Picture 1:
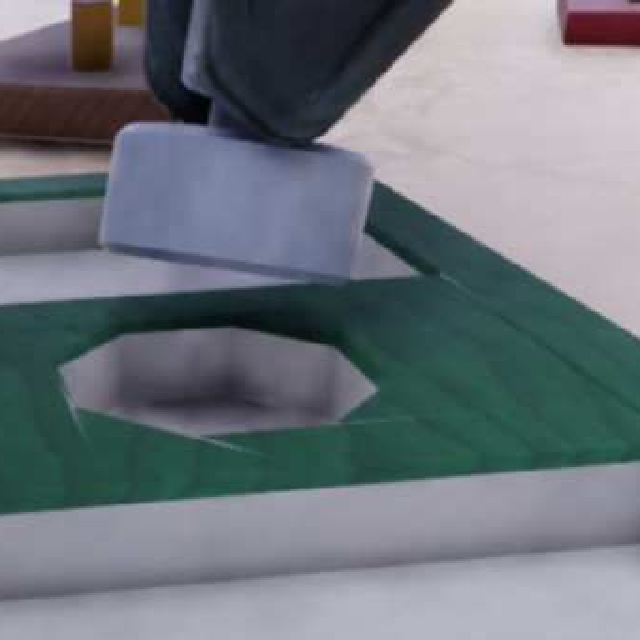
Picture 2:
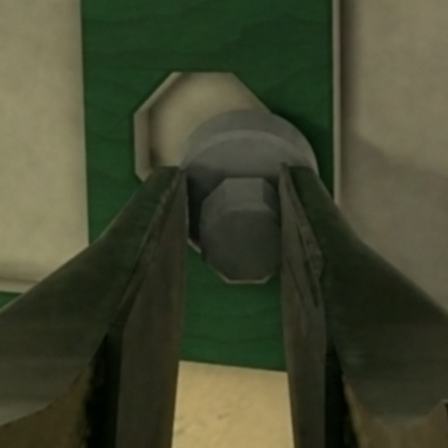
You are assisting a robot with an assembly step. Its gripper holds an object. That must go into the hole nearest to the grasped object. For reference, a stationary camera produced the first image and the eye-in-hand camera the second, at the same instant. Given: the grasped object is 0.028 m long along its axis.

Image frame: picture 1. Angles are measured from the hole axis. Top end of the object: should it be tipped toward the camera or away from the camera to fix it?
toward
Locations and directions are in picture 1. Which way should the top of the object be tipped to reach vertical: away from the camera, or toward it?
toward
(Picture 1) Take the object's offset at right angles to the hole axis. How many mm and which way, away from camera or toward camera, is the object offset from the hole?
11.0 mm away from the camera.
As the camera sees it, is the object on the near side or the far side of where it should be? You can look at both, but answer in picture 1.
the far side
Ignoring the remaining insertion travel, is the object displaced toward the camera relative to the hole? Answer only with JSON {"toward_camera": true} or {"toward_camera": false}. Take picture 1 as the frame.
{"toward_camera": false}
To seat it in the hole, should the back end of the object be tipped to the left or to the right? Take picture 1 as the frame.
left
